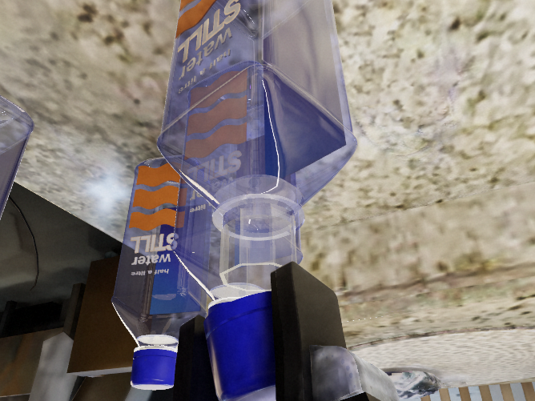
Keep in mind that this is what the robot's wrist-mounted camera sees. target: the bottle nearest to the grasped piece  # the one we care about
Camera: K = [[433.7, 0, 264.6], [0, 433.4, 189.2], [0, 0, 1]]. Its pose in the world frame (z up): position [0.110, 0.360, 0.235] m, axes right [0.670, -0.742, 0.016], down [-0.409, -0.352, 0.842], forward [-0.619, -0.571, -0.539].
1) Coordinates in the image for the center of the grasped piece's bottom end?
(256, 313)

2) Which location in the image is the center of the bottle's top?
(259, 278)

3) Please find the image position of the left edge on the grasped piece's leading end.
(203, 325)

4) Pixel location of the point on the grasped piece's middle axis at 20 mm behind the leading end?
(273, 384)

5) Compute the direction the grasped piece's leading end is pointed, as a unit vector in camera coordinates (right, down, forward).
[-0.24, -0.80, 0.55]

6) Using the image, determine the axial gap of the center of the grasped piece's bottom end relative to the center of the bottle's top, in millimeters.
12.9 mm

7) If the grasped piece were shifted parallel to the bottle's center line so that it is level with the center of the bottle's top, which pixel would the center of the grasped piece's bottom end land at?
(256, 272)

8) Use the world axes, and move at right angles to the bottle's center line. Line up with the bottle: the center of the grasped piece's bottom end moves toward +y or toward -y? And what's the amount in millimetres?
-y, 4.0 mm

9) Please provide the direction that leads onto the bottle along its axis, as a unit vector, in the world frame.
[0.00, 0.00, -1.00]

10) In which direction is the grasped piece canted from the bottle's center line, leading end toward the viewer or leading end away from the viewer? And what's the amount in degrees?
Away, 2°

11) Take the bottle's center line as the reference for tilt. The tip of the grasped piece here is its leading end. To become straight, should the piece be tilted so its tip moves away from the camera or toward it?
It should be tilted so its tip moves toward the camera.

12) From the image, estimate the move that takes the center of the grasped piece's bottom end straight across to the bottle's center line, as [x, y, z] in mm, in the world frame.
[-3.3, -4.0, 0.0]

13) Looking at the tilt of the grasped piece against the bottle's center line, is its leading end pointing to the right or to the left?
Left

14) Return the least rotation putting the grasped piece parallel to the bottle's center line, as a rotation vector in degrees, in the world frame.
[-8, -10, 0]

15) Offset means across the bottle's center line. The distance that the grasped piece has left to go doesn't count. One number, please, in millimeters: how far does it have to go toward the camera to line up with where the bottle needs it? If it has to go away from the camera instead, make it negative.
-5.2 mm

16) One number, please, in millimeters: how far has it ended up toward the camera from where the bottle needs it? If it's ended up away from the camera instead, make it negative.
+5.2 mm
